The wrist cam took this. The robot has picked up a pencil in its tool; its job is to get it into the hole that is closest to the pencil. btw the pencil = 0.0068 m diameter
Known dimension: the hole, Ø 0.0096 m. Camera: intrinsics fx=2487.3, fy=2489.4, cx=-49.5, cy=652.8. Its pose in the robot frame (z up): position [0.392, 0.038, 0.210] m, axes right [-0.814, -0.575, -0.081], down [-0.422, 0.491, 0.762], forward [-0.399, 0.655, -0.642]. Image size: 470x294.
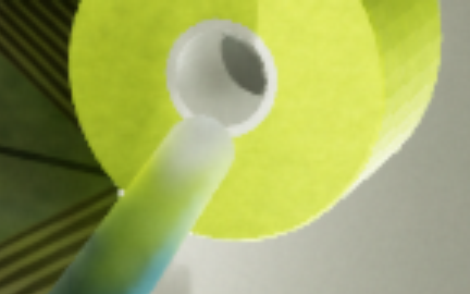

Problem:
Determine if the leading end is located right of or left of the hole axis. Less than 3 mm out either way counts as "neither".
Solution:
neither

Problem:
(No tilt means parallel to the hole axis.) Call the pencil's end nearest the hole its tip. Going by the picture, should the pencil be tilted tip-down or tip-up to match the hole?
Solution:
tip-up

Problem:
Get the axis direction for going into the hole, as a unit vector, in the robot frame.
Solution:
[-0.50, 0.04, -0.86]

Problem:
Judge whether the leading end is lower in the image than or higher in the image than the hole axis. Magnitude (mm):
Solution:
5.4 mm lower

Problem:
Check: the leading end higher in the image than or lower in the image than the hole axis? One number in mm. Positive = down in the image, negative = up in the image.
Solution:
5.4

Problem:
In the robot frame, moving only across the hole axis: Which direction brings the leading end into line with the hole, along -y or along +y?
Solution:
-y

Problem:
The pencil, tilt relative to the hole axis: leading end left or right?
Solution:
left

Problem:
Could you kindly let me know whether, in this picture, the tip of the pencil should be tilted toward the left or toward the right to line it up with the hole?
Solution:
The tip should be tilted toward the right.

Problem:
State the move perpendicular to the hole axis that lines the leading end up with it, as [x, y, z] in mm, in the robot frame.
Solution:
[3.3, -3.8, -2.1]
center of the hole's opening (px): (220, 78)
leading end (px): (201, 147)
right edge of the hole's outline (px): (267, 84)
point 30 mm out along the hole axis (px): (96, 161)
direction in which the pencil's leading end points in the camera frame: [0.26, -0.42, 0.87]
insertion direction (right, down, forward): [0.45, -0.43, 0.78]

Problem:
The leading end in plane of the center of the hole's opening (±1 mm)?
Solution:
no
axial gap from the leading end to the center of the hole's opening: 5.2 mm
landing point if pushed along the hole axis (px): (221, 133)
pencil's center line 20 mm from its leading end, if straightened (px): (119, 206)
